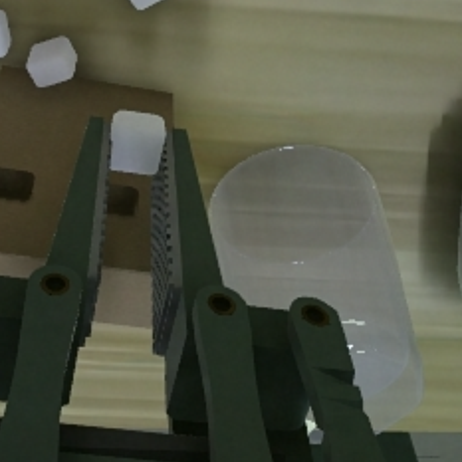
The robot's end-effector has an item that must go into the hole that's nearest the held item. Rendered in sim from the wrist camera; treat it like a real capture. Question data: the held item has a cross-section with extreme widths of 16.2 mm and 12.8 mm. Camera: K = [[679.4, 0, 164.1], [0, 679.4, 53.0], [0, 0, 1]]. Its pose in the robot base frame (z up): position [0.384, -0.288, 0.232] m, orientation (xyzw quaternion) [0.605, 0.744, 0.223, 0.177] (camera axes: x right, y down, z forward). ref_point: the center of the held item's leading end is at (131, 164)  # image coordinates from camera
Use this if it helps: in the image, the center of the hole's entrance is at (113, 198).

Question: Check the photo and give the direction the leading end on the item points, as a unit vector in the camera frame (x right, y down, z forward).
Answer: [-0.18, 0.90, 0.39]
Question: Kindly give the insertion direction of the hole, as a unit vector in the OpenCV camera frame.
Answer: [-0.21, 0.82, 0.53]
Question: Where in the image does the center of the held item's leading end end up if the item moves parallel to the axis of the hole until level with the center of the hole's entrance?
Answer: (119, 214)
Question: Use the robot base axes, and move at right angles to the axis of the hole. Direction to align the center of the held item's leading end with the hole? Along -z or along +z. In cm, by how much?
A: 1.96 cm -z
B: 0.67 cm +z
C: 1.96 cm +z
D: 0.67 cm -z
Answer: D
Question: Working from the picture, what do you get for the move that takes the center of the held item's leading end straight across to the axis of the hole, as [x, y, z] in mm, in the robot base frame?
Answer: [0.0, -2.4, -6.7]
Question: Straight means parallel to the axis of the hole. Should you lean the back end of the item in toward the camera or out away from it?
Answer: toward
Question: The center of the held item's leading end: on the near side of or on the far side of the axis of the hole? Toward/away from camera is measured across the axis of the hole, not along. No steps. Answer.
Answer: Near side
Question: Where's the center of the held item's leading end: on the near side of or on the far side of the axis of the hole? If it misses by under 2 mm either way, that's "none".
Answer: Near side
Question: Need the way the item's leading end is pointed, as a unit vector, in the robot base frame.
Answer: [0.99, 0.03, 0.16]
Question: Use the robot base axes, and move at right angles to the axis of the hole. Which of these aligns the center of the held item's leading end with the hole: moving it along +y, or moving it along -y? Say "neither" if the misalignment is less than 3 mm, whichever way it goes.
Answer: neither
